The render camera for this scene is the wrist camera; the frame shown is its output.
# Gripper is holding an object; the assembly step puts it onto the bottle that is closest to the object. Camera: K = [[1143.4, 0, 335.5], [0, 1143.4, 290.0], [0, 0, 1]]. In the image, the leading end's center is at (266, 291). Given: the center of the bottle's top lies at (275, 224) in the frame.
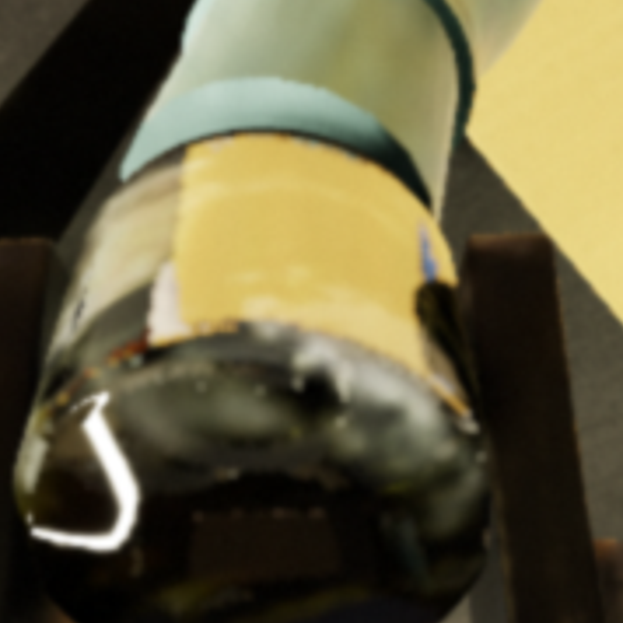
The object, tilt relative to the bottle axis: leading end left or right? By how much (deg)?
11° left

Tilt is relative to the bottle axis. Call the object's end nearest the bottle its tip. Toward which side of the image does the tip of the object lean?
Left

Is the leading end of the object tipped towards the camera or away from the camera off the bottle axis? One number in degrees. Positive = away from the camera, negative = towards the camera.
7

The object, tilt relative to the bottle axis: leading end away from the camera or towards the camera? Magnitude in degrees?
7° away

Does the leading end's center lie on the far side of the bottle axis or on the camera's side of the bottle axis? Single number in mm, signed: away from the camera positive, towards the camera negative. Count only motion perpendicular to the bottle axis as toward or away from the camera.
5.4

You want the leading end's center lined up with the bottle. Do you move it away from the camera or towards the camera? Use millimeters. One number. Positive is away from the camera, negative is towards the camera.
-5.4

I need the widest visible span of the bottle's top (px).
323

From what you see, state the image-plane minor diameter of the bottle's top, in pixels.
260

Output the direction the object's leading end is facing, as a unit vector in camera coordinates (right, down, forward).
[-0.05, -0.56, 0.83]

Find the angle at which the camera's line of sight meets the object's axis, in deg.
34

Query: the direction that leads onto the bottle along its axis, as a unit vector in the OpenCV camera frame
[0.17, -0.60, 0.78]

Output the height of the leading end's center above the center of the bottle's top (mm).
3.8

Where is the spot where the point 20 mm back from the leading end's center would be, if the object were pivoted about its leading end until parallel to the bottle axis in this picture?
(216, 430)

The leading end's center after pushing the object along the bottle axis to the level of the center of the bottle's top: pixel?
(274, 268)
